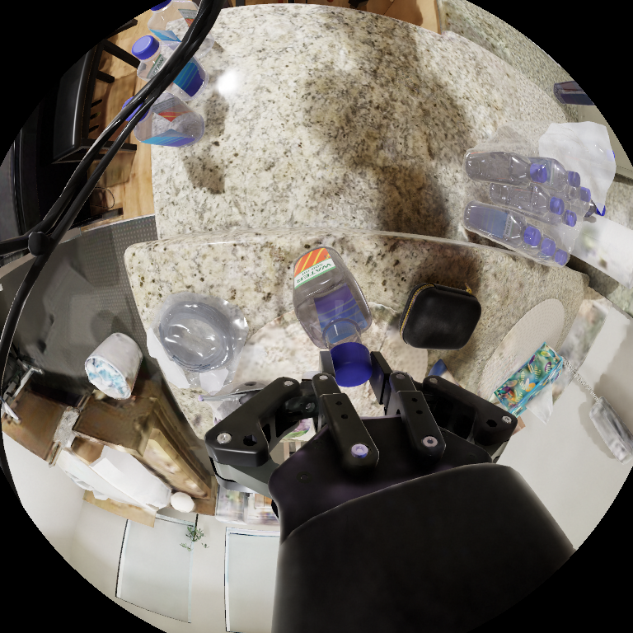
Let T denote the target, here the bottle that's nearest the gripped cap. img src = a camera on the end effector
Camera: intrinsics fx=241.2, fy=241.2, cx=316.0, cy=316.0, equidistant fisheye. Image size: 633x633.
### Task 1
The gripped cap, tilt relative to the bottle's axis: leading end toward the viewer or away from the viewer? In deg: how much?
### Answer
toward, 6 degrees

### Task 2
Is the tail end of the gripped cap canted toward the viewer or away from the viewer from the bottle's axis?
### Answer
away

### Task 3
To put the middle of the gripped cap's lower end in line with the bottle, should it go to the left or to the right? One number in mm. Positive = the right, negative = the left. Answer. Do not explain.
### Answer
-0.1

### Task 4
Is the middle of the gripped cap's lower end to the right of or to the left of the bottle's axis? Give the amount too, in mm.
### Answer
right, 0.1 mm

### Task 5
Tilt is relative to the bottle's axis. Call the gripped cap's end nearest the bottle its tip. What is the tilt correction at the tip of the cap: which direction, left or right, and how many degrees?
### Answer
Left, 8°

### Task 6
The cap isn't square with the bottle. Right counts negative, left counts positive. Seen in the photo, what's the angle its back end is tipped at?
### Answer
8°

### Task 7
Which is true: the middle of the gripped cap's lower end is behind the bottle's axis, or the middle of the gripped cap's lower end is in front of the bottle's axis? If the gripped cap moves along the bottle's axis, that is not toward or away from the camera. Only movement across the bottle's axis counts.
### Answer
behind

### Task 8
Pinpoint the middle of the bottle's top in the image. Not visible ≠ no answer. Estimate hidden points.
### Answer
(345, 347)

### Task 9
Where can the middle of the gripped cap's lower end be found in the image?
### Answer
(348, 356)

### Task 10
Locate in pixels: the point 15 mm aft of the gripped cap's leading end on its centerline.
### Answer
(350, 373)

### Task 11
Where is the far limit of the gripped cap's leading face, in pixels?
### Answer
(352, 368)

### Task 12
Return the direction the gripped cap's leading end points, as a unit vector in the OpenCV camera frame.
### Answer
[-0.01, -0.63, 0.77]

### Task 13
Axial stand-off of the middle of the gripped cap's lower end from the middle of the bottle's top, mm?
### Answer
7.7 mm

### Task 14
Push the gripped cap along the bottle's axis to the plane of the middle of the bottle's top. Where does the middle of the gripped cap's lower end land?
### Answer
(346, 349)

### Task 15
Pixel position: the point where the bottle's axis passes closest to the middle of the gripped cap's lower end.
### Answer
(347, 353)
